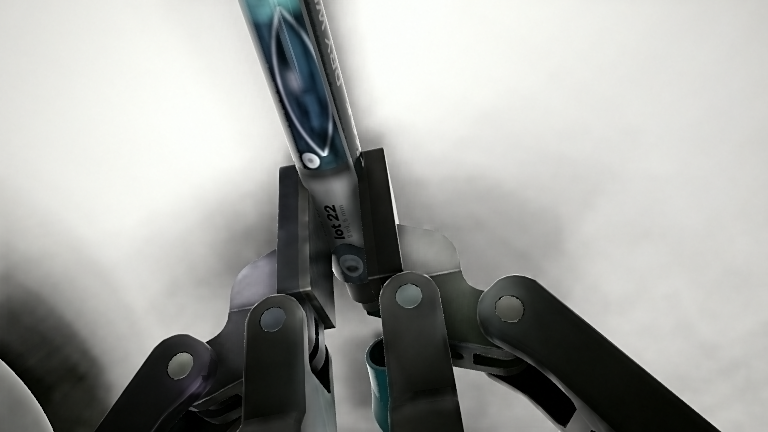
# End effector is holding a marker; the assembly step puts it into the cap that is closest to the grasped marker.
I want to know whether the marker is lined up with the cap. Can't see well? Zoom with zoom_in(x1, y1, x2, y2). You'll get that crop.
zoom_in(290, 230, 490, 430)
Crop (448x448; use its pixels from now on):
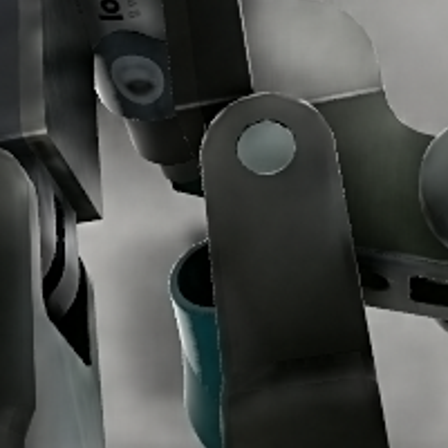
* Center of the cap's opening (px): (222, 271)
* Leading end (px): (199, 189)
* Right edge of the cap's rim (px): (266, 256)
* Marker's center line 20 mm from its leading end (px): (171, 95)
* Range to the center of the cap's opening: 17.3 cm
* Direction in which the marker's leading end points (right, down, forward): [0.18, 0.75, 0.64]
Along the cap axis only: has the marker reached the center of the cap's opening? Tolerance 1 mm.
No
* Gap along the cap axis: 13.9 mm
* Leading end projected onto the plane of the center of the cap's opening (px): (222, 260)
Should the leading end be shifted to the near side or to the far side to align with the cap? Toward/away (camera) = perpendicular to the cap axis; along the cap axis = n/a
Near side
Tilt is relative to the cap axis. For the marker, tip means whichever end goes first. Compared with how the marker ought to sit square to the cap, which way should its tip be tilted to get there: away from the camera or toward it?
Toward it
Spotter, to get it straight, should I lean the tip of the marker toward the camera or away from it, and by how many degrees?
Toward the camera, 12°
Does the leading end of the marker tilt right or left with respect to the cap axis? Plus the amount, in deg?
1 deg left
